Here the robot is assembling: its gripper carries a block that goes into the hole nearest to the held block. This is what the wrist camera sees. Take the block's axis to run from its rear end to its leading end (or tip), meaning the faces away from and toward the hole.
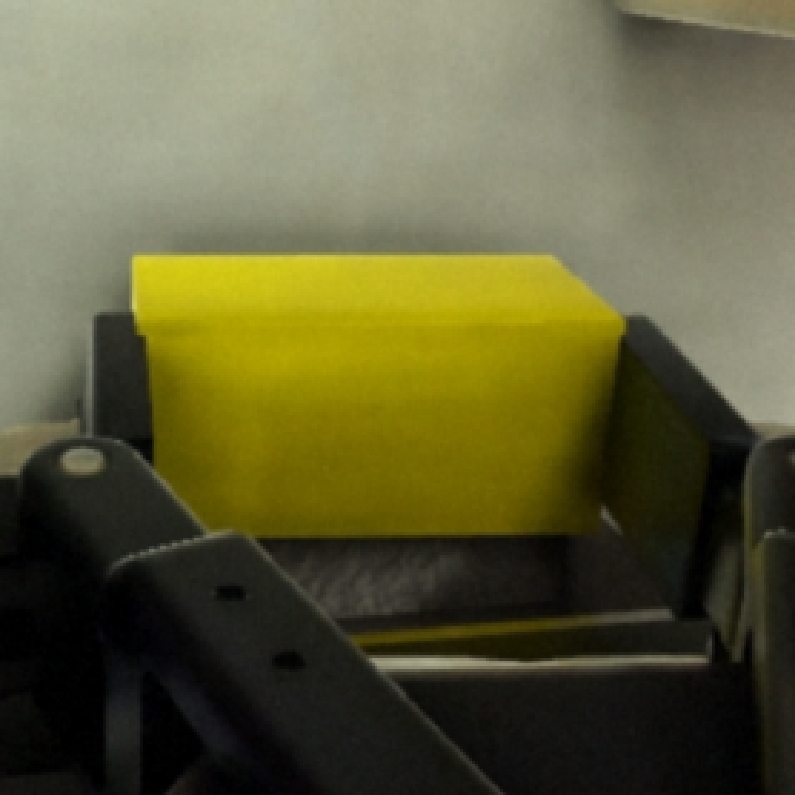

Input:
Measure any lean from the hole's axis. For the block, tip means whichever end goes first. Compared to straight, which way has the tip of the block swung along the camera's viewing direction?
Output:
Away from the camera
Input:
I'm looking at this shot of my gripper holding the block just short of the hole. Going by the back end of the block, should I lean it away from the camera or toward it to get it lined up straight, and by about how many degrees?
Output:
Away from the camera, 1.9°
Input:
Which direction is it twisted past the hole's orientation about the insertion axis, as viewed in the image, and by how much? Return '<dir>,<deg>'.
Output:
clockwise,6.7
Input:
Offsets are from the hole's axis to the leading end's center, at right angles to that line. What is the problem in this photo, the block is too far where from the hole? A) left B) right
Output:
A
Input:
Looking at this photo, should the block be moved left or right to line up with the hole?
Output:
It should be moved right.
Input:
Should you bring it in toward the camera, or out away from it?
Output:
In toward the camera
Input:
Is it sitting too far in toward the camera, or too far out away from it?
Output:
Too far out away from it
